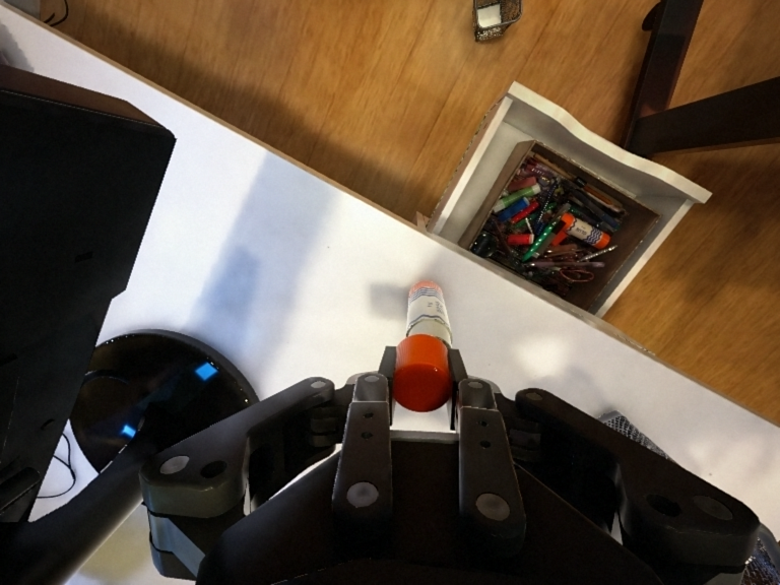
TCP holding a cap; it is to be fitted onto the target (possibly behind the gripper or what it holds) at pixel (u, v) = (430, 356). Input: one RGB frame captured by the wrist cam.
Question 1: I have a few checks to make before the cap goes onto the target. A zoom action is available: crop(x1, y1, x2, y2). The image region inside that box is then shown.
crop(360, 290, 480, 410)
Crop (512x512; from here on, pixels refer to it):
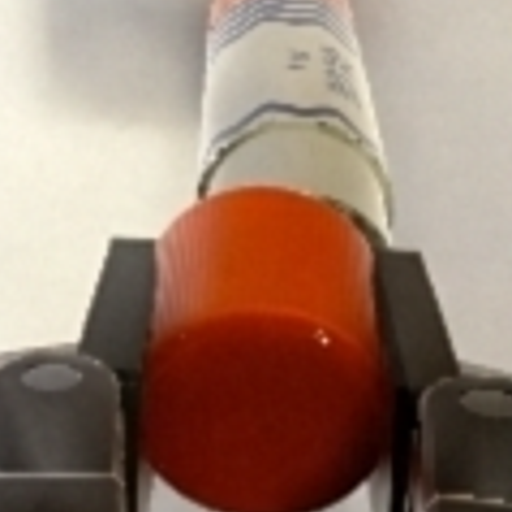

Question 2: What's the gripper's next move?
Swing the cap's tail end 5 degrees toward the viewer, pivoting on its leading end. Shift the cap 0.0045 m to the right and 0.0022 m away from the viewer. Then guide it straight on.

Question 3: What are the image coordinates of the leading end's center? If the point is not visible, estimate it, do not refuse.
(261, 285)

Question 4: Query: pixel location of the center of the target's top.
(299, 281)

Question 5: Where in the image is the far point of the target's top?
(303, 367)

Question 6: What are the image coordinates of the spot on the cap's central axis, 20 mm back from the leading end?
(260, 396)

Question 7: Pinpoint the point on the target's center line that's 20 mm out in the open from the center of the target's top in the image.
(306, 374)

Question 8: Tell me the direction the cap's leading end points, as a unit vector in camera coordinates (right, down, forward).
[0.10, -0.39, 0.92]

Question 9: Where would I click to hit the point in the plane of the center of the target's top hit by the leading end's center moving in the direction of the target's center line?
(261, 266)

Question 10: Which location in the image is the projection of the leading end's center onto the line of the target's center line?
(300, 301)

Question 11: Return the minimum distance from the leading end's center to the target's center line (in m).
0.0050 m
